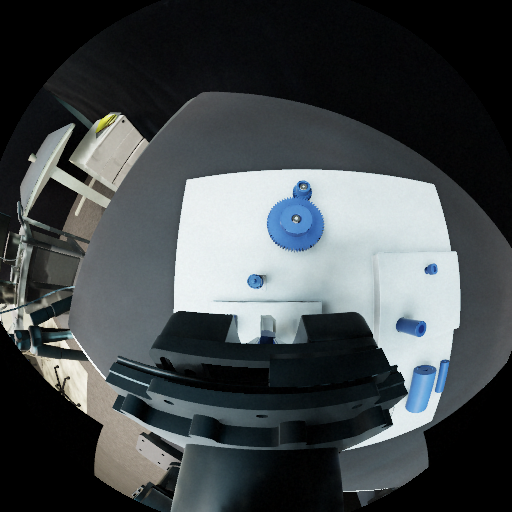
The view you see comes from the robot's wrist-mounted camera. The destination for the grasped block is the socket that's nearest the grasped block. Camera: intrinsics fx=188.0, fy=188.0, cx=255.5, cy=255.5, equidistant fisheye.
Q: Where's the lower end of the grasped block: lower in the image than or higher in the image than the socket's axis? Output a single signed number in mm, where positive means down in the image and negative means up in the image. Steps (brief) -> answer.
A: Leading end at x=266, y=338, socket at x=267, y=326
Gap along the axis ≈ 11.9 mm
Pushed straight in, it lands at x=267, y=335
Its miss has a component of 9.0 px down in the image
Scale that way ≈ 0.95 px/mm
Offset = 9.0 / 0.95 = 9.5 mm
Answer: 9.5

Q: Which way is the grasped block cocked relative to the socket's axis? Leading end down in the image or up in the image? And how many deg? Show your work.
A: Leading end at x=266, y=338
10 mm back along its center line: x=266, y=341
If it were straight, that would be at x=265, y=341
The difference has a component of 0.7 px down in the image
At about 1.05 px/mm, that's 0.7 / 1.05 = 0.7 mm
Its back end leans asin(0.7 / 10) = 4° that way, so its leading end points up in the image
Answer: up, 4°

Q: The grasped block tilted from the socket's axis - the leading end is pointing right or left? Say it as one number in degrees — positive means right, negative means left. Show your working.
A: Leading end at x=266, y=338
10 mm back along its center line: x=266, y=341
If it were straight, that would be at x=265, y=341
The difference has a component of 0.8 px right
At about 1.12 px/mm, that's 0.8 / 1.12 = 0.7 mm
Its back end leans asin(0.7 / 10) = 4° that way, so its leading end points left
Answer: -4

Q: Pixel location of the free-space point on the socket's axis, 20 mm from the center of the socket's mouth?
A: x=266, y=330
